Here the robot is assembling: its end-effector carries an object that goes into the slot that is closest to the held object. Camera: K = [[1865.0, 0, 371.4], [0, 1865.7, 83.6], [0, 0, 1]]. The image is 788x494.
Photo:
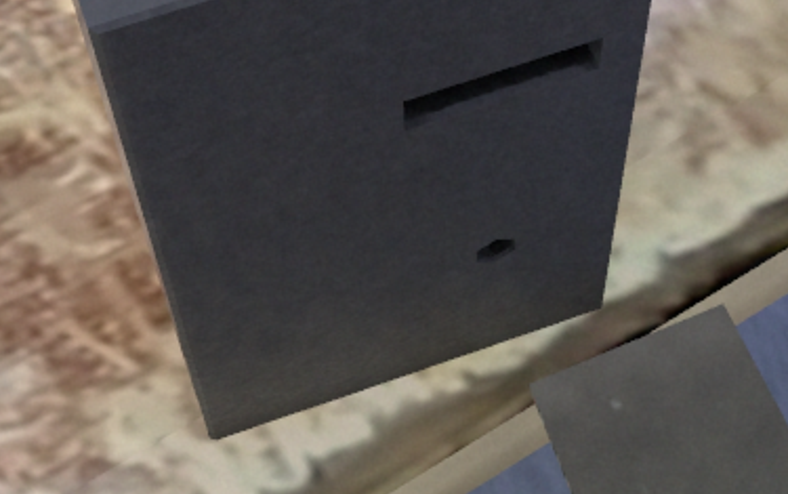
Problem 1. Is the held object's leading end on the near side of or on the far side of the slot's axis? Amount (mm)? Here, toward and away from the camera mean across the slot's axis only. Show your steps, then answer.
Leading end at [626, 351], slot at [503, 84]
Gap along the axis ≈ 34.6 mm
Pushed straight in, it lands at [503, 84]
Its miss has a component of 0.6 px to the far side
Scale that way ≈ 4.3 px/mm
Offset = 0.6 / 4.3 = 0.1 mm
Final answer: far side, 0.1 mm
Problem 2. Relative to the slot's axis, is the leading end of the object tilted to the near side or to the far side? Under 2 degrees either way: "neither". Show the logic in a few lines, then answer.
If it were straight, the object would be seen about 70° from end-on
It's seen about 73° from end-on
Its tail end leans 73 - 70 = 3° to the far side, so its leading end points to the near side
Final answer: near side
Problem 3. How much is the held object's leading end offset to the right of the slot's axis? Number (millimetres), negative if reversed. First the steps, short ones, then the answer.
Leading end at [626, 351], slot at [503, 84]
Gap along the axis ≈ 34.6 mm
Pushed straight in, it lands at [503, 84]
Its miss has a component of 0.1 px right
Scale that way ≈ 8.9 px/mm
Offset = 0.1 / 8.9 = 0.0 mm
Final answer: 0.0
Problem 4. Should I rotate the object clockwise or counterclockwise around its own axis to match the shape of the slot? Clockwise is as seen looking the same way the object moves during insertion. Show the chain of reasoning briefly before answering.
Across its leading end, its midline runs from [530, 391] to [723, 311]
Matched to the slot, that would run from [530, 386] to [721, 316]
So it's rolled about 8° counterclockwise
Final answer: clockwise
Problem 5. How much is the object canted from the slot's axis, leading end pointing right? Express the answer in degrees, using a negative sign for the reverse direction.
0
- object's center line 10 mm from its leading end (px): [667, 438]
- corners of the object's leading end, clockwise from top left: [528, 384], [723, 302], [722, 319], [532, 399]
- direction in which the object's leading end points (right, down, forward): [-0.35, -0.81, 0.47]
